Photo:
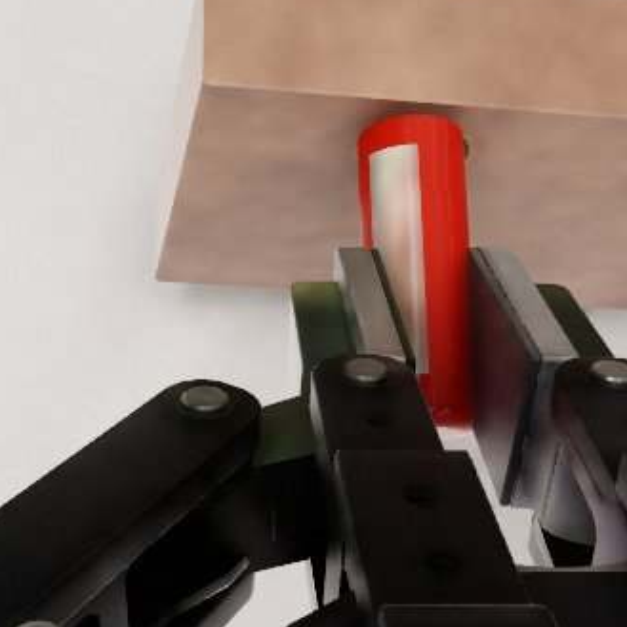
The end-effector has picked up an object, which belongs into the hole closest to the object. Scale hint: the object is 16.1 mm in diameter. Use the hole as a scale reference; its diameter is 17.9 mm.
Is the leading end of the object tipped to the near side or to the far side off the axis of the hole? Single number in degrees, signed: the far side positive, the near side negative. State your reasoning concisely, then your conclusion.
Leading end at (409, 137)
30 mm back along its center line: (418, 322)
If it were straight, that would be at (420, 318)
The difference has a component of 4.9 px to the far side
At about 2.36 px/mm, that's 4.9 / 2.36 = 2.1 mm
Its tail end leans asin(2.1 / 30) = 4° that way, so its leading end points to the near side
Answer: -4

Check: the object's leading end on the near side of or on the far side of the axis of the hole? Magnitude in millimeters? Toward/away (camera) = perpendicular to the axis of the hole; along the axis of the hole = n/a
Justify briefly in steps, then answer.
Leading end at (409, 137), hole at (412, 154)
Gap along the axis ≈ 1.7 mm
Pushed straight in, it lands at (408, 128)
Its miss has a component of 26.7 px to the near side
Scale that way ≈ 3.09 px/mm
Offset = 26.7 / 3.09 = 8.6 mm
Answer: near side, 8.6 mm

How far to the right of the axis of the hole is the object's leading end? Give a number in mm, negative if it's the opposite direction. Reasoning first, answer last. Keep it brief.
Leading end at (409, 137), hole at (412, 154)
Gap along the axis ≈ 1.7 mm
Pushed straight in, it lands at (408, 128)
Its miss has a component of 2.2 px left
Scale that way ≈ 6.4 px/mm
Offset = 2.2 / 6.4 = 0.3 mm
Answer: -0.3

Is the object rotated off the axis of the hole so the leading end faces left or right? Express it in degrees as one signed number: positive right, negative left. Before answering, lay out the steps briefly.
Leading end at (409, 137)
30 mm back along its center line: (418, 322)
If it were straight, that would be at (420, 318)
The difference has a component of 2.5 px left
At about 6.94 px/mm, that's 2.5 / 6.94 = 0.4 mm
Its tail end leans asin(0.4 / 30) = 1° that way, so its leading end points right
Answer: 1

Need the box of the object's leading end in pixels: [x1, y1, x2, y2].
[357, 113, 462, 159]

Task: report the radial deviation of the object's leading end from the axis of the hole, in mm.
8.7 mm
